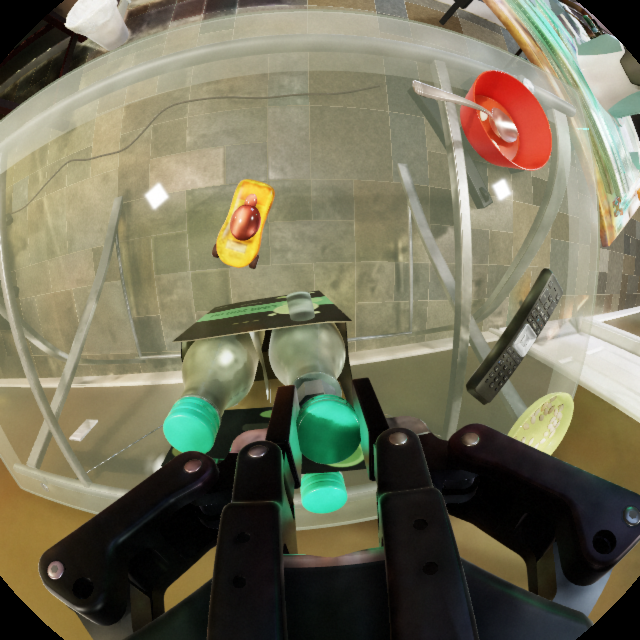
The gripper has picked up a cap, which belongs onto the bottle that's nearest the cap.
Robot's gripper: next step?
Swing the cap's back end 21.3° farther from the camera, pivoting on its leading end. Move the cap 2.7 mm left and 2.3 mm closer to the camera. Then slide it straight on.
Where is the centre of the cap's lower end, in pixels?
(326, 423)
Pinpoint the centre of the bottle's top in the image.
(318, 412)
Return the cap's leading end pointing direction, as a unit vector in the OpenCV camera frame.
[-0.01, 0.09, 1.00]
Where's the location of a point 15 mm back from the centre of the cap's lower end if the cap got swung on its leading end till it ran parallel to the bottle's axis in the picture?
(332, 446)
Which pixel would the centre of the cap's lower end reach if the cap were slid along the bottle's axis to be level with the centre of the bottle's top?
(325, 415)
